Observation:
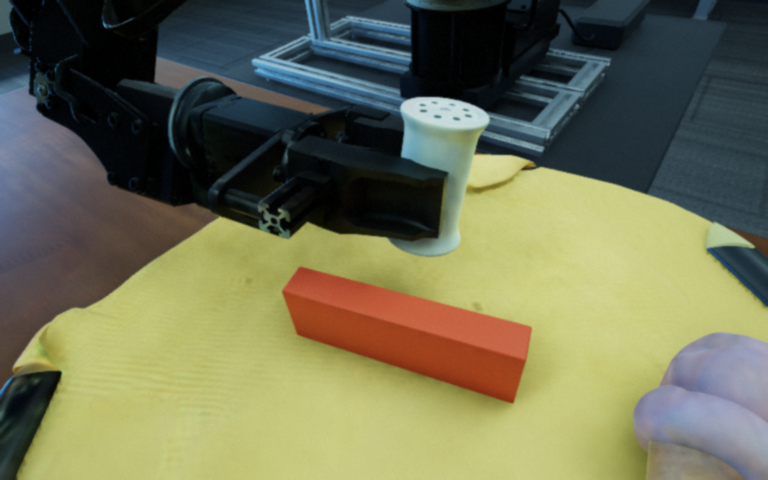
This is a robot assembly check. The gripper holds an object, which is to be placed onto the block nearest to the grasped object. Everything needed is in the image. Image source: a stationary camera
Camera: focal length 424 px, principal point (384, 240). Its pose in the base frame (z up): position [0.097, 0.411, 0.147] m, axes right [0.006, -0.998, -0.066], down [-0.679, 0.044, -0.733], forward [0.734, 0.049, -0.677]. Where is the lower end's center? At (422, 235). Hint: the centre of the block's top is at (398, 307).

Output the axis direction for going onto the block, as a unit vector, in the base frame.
[0.00, 0.00, -1.00]

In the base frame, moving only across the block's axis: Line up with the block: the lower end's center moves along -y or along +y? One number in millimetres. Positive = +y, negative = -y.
10.1

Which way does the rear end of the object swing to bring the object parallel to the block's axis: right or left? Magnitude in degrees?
9 deg left

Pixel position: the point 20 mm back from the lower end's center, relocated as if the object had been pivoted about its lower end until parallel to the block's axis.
(421, 194)

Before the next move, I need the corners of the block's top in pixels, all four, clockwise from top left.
(298, 265), (532, 325), (526, 361), (280, 290)

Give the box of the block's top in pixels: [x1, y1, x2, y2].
[280, 265, 532, 361]

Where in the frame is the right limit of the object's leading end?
(459, 238)

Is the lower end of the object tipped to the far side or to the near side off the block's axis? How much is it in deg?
8 deg to the near side

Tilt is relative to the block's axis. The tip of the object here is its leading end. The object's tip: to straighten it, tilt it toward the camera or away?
Away, by 8°.

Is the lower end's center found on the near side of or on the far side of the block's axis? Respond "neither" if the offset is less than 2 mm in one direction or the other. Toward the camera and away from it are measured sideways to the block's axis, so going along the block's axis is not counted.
Far side

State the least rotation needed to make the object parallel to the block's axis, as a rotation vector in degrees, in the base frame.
[-10, -8, 0]

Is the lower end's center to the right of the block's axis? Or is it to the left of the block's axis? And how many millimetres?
9.5 mm right

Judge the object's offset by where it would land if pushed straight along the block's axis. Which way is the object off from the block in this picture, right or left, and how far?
Right, 9.5 mm

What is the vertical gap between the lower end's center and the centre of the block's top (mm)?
3.3

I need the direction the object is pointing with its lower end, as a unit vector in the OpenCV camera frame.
[-0.10, 0.82, 0.57]
